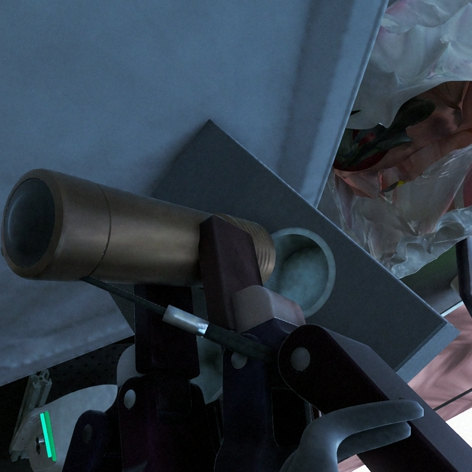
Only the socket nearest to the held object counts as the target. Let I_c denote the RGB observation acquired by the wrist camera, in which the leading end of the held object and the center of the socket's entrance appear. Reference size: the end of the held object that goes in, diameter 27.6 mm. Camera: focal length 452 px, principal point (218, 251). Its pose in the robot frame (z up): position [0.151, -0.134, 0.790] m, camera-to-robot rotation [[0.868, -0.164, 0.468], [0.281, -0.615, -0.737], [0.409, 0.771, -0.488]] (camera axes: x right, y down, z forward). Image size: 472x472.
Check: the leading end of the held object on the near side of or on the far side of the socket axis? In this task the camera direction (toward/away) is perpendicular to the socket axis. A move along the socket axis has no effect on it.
Far side
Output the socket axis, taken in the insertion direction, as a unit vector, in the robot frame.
[0.81, -0.58, 0.00]
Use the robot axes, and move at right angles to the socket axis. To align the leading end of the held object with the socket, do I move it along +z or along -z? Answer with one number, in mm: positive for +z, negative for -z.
12.8
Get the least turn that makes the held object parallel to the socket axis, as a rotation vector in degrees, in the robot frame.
[-3, -4, -6]
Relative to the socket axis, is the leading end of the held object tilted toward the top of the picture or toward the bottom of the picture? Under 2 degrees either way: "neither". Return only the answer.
Up
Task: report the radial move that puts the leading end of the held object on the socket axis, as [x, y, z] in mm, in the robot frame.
[5.2, 7.3, 12.8]
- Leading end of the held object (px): (245, 256)
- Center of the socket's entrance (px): (288, 273)
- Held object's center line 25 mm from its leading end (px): (206, 250)
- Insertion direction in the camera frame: [0.54, 0.22, 0.81]
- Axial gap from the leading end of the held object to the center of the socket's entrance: 8.8 mm
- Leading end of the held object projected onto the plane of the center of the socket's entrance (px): (256, 261)
